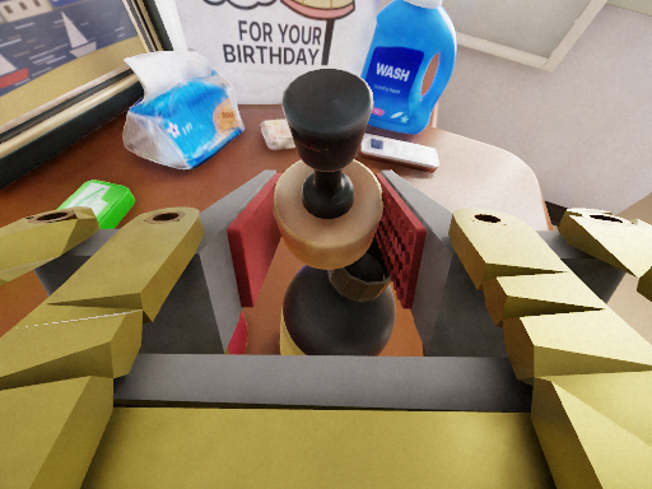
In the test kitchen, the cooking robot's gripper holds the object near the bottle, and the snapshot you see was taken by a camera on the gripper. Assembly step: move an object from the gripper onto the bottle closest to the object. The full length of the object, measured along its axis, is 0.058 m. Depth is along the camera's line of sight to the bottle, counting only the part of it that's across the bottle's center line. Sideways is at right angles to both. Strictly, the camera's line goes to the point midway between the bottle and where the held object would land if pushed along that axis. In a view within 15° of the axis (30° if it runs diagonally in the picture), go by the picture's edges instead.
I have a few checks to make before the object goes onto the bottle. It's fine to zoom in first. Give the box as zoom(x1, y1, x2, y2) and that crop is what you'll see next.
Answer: zoom(100, 0, 500, 400)
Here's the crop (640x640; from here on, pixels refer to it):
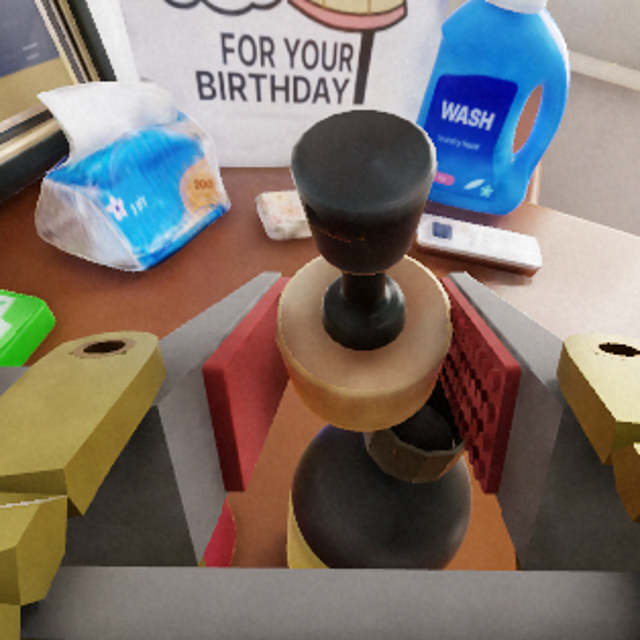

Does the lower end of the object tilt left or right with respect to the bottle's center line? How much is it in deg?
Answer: 5 degrees right

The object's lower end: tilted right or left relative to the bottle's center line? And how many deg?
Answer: 5 degrees right

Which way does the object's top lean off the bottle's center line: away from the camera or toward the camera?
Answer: Toward

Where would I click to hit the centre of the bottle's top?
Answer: [427, 406]

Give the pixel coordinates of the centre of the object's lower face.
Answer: [363, 363]

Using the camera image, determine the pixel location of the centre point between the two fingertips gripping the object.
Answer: [363, 320]

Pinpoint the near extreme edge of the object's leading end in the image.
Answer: [336, 429]

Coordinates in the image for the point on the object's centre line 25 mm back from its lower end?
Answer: [363, 305]

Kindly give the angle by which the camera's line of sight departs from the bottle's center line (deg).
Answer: 37

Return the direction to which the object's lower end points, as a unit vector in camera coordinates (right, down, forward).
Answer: [0.01, 0.40, 0.92]

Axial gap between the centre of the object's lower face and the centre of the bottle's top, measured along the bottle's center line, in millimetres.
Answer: 15.1 mm

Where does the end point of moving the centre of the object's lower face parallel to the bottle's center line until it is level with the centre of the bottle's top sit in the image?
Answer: [355, 396]

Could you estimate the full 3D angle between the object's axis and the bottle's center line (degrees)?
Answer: 15
